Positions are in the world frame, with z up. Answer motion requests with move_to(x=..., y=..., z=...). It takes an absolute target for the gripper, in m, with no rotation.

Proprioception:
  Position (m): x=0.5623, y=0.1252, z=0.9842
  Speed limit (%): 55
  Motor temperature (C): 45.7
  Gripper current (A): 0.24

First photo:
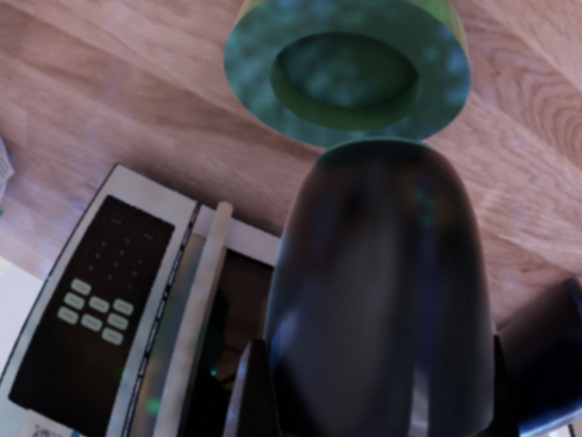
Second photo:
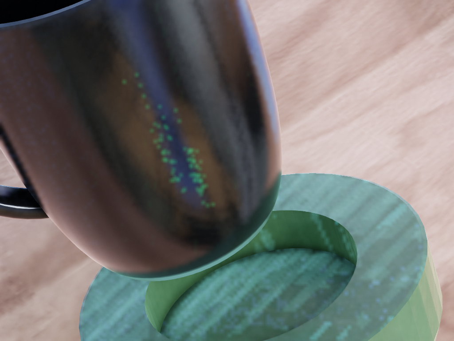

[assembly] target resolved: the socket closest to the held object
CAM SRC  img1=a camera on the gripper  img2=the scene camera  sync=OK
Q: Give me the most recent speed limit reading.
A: 55%

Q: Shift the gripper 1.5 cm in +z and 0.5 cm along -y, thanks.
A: move_to(x=0.5623, y=0.1202, z=0.9992)
